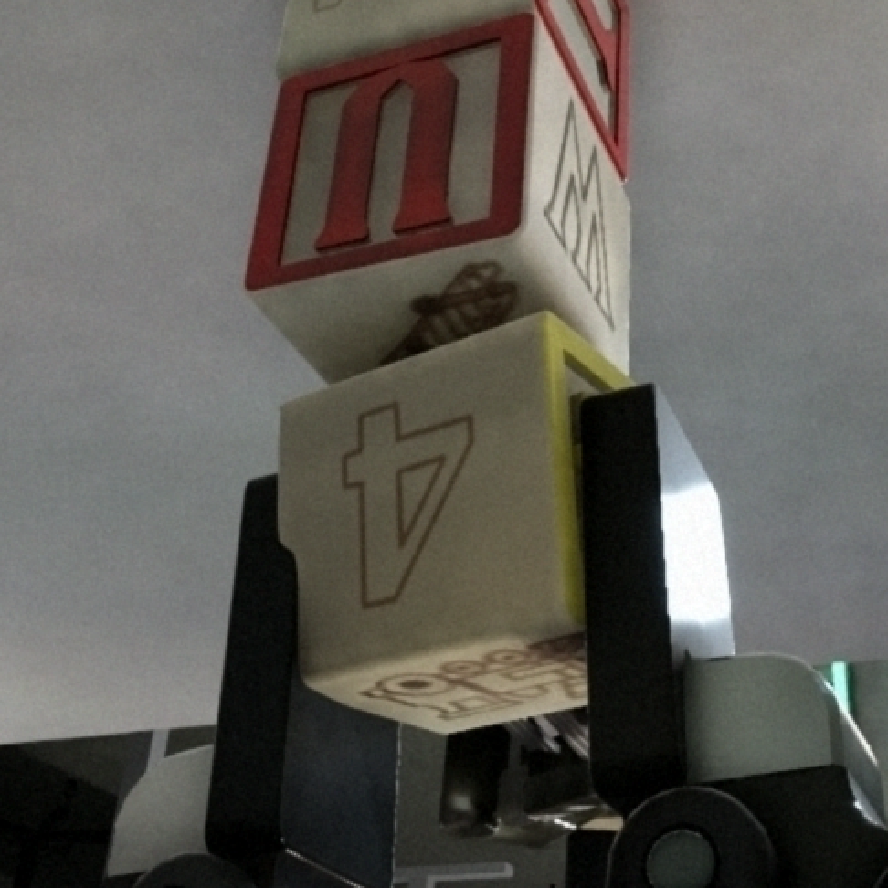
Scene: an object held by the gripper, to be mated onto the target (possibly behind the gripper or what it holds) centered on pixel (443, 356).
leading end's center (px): (483, 405)
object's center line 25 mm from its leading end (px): (497, 643)
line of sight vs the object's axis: 64°
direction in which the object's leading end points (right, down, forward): [-0.07, -0.92, 0.39]
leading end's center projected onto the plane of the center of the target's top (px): (486, 362)
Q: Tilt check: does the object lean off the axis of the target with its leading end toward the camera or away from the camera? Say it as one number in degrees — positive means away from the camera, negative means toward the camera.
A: -6
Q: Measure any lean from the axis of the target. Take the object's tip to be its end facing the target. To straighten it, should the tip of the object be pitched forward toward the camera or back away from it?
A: The tip should be pitched back away from the camera.
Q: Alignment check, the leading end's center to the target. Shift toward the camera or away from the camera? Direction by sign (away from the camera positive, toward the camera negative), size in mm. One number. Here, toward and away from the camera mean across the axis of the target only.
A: -0.4
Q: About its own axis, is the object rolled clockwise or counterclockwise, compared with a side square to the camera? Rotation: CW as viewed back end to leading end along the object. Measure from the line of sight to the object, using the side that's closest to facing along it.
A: counterclockwise
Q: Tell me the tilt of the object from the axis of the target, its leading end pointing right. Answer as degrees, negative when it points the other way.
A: -7
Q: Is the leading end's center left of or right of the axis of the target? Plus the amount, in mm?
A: right, 4.5 mm
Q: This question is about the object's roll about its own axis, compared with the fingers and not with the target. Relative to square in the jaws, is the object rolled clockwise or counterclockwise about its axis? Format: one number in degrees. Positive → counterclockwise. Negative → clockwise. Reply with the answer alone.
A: 8
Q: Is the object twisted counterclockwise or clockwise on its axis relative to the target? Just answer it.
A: counterclockwise
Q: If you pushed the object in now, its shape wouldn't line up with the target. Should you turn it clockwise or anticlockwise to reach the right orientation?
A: Turn it clockwise.
